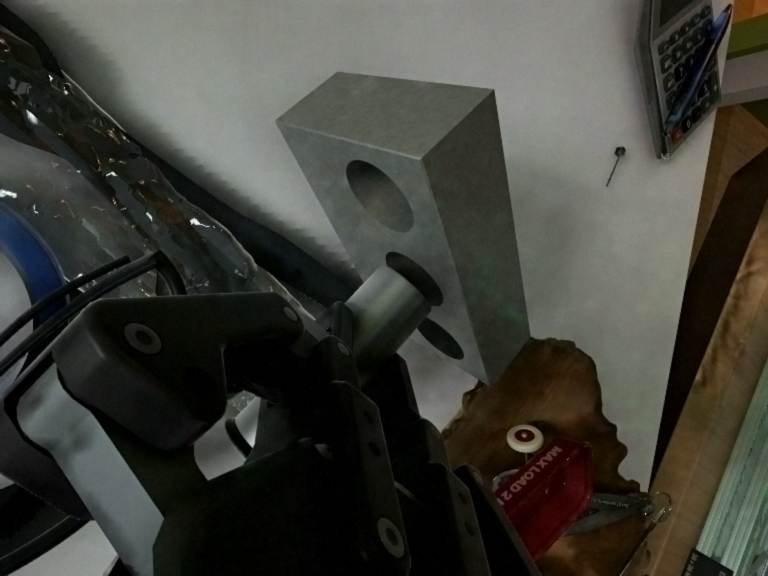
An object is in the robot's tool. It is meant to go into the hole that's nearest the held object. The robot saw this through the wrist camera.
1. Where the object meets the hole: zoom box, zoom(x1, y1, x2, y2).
zoom(340, 220, 480, 360)
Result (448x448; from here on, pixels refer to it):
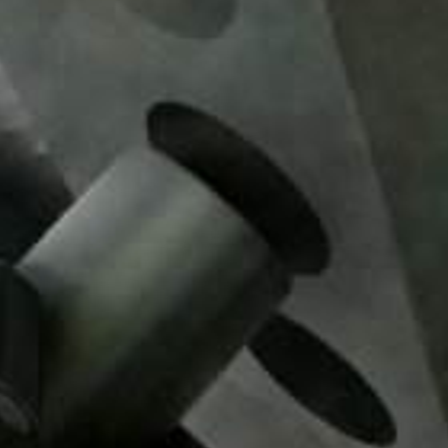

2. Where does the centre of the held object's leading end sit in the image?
(213, 215)

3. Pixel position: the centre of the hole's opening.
(235, 191)

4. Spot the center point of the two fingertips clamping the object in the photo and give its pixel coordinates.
(40, 409)

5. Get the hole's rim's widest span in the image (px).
238

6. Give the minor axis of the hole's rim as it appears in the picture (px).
87

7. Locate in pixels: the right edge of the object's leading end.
(294, 289)

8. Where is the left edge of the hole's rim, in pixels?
(148, 110)

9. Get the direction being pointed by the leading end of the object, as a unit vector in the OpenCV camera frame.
[0.67, -0.73, 0.14]

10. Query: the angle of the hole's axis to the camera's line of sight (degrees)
69

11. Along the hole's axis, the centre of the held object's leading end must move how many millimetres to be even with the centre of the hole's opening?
4 mm

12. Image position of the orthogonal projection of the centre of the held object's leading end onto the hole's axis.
(215, 212)

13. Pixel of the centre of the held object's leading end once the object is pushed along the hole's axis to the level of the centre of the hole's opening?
(232, 194)

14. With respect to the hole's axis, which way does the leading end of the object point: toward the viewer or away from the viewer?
Toward

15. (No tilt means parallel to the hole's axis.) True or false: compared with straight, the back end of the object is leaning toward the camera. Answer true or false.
false
